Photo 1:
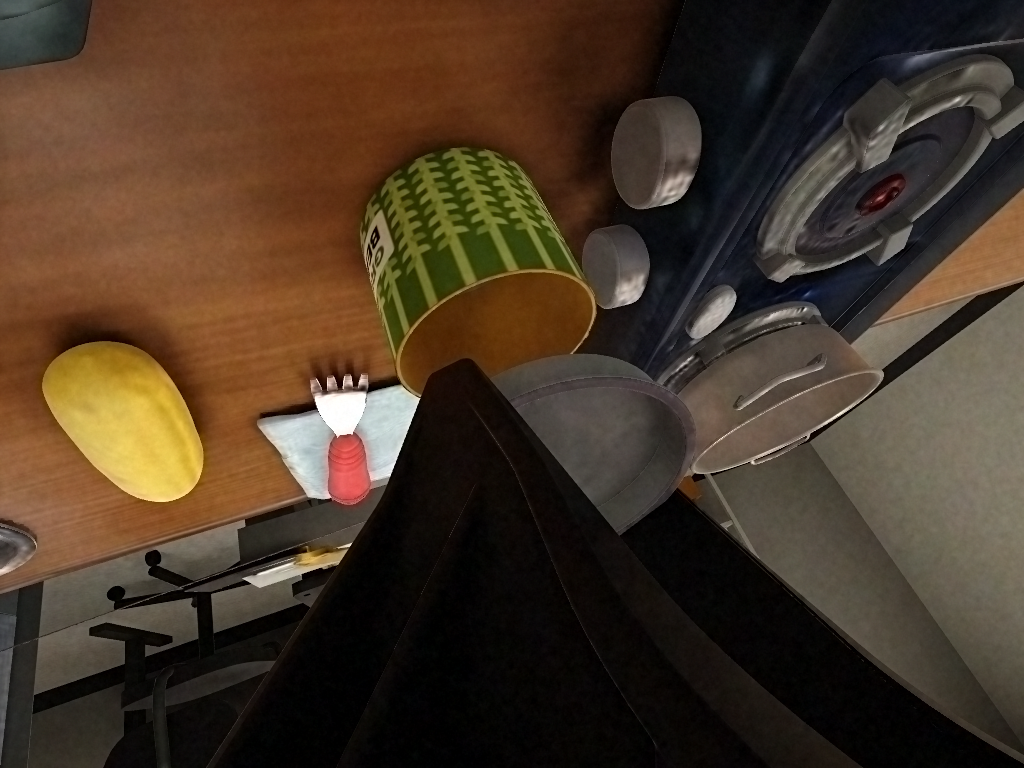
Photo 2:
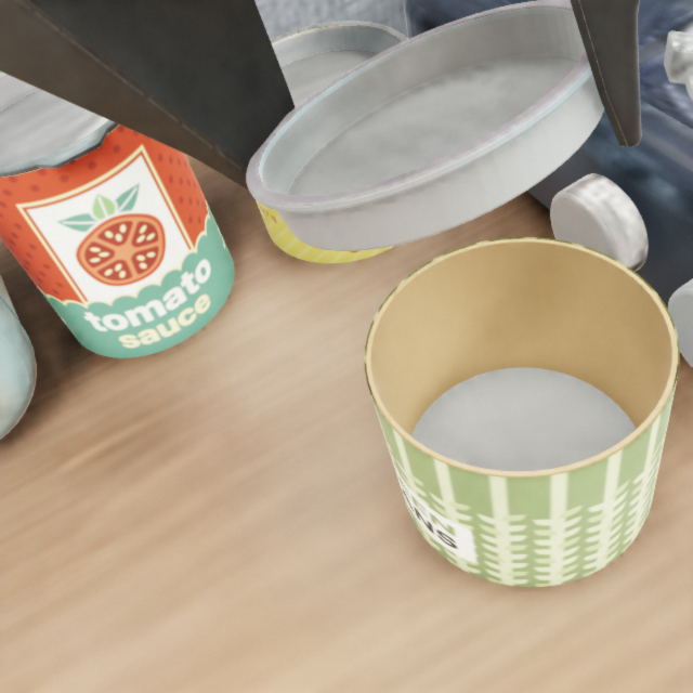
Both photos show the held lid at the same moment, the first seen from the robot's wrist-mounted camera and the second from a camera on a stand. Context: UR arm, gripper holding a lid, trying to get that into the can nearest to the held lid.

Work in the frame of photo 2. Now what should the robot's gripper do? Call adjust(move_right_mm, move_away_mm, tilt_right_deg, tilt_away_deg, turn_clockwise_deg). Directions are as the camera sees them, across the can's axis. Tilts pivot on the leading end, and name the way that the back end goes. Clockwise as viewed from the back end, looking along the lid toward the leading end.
adjust(11.4, -11.0, 14, -12, 0)
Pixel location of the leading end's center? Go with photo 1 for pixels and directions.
[546, 452]
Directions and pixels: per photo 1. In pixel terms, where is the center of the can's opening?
[499, 345]
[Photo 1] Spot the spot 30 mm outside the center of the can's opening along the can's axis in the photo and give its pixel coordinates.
[536, 432]
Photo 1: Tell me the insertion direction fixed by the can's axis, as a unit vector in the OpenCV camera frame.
[-0.34, -0.82, 0.47]
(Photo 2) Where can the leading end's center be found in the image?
[435, 150]
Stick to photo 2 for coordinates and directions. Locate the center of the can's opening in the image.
[514, 342]
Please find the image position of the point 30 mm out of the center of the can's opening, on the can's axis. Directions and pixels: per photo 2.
[509, 235]
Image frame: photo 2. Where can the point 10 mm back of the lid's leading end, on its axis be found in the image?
[414, 98]
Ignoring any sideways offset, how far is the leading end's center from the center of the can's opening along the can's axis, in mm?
42.1 mm
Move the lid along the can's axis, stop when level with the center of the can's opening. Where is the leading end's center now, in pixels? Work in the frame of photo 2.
[456, 308]
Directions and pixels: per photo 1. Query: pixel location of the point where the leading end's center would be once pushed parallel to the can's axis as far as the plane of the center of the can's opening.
[489, 316]
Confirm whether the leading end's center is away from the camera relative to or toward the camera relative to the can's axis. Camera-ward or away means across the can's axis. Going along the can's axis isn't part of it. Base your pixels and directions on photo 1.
Toward
